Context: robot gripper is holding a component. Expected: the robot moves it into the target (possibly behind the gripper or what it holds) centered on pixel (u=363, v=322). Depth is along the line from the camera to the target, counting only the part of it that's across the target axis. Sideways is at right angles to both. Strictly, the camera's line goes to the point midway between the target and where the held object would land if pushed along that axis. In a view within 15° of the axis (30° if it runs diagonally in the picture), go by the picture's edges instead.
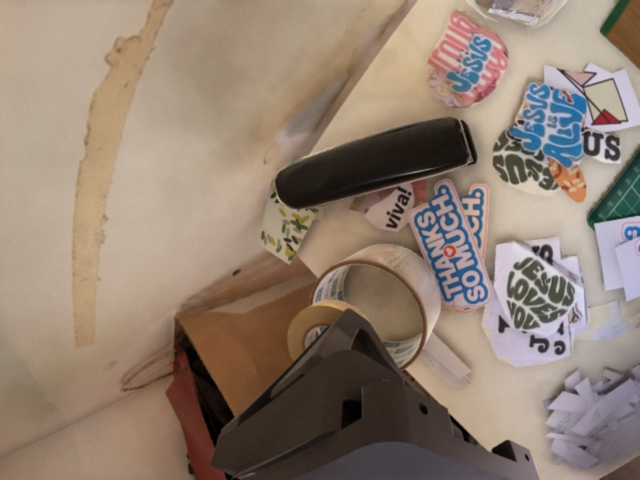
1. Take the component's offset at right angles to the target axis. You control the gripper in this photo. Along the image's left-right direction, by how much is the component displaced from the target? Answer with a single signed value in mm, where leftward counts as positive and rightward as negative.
+4 mm

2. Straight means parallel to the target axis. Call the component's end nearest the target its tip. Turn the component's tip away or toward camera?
toward

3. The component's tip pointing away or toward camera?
away
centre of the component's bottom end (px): (335, 340)
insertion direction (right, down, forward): [0.52, -0.19, 0.83]
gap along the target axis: 31 mm
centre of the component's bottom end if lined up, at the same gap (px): (340, 344)
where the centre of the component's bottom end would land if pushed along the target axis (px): (358, 318)
